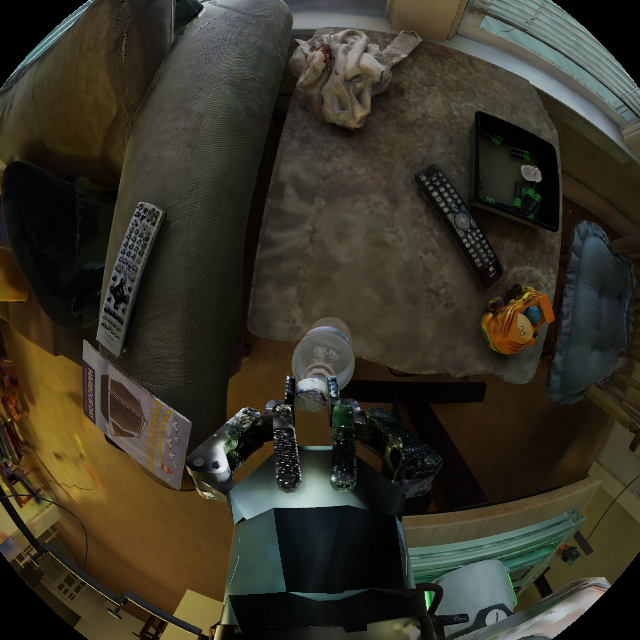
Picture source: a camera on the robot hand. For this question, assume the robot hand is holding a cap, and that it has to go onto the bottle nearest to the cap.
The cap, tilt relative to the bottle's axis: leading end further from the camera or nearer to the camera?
nearer

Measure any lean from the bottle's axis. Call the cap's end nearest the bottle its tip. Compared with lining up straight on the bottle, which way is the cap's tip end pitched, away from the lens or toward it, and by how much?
Toward the lens, 17.1°

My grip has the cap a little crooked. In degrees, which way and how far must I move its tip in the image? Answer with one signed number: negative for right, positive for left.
-11.6°

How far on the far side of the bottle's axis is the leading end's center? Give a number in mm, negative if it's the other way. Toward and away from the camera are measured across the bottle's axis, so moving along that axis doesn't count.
-1

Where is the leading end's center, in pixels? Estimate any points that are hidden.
(311, 391)

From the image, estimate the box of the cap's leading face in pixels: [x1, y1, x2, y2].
[294, 377, 329, 403]

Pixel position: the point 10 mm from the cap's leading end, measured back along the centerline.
(311, 400)

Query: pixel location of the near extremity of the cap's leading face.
(316, 378)

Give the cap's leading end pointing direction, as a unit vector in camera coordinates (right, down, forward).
[-0.04, -0.47, 0.88]

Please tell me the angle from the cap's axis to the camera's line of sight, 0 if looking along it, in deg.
42.8

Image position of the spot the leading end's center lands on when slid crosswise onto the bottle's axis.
(315, 393)

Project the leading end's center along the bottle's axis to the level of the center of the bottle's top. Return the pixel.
(314, 380)
